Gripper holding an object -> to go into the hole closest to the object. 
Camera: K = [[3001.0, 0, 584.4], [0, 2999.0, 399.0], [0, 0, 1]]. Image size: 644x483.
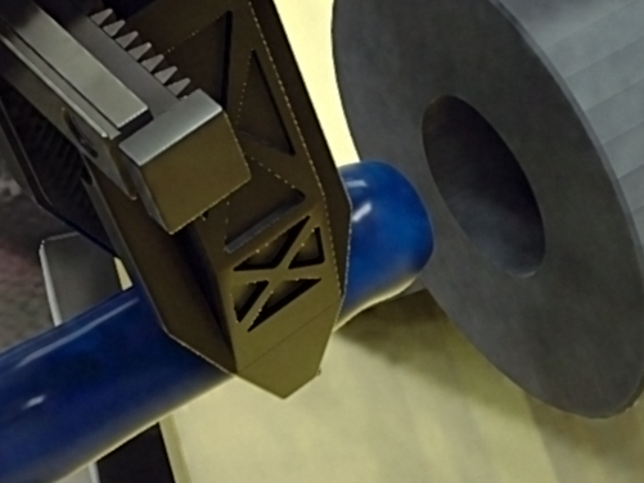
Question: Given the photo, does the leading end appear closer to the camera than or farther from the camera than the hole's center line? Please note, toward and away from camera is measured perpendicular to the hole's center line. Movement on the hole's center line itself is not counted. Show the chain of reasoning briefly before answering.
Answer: Leading end at [405, 208], hole at [482, 186]
Gap along the axis ≈ 12.6 mm
Pushed straight in, it lands at [479, 167]
Its miss has a component of 6.9 px closer to the camera
Scale that way ≈ 3.07 px/mm
Offset = 6.9 / 3.07 = 2.2 mm
Final answer: closer
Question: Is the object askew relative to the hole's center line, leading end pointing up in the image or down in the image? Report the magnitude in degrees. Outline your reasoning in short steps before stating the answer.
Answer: Leading end at [405, 208]
50 mm back along its center line: [90, 384]
If it were straight, that would be at [89, 381]
The difference has a component of 2.6 px down in the image
At about 7.85 px/mm, that's 2.6 / 7.85 = 0.3 mm
Its tail end leans asin(0.3 / 50) = 0° that way
Final answer: 0 degrees
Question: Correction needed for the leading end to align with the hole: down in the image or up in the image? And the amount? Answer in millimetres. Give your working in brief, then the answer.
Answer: Leading end at [405, 208], hole at [482, 186]
Gap along the axis ≈ 12.6 mm
Pushed straight in, it lands at [479, 167]
Its miss has a component of 18.5 px up in the image
Scale that way ≈ 7.34 px/mm
Offset = 18.5 / 7.34 = 2.5 mm
Final answer: 2.5 mm down
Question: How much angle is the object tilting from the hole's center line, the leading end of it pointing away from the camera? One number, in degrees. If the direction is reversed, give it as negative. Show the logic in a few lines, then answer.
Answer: If it were straight, the object would be seen about 67° from end-on
It's seen about 67° from end-on
Its tail end leans 67 - 67 = 0°
Final answer: 0
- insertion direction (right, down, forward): [0.78, -0.47, 0.41]
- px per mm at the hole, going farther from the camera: 3.1
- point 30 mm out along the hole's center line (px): [303, 286]
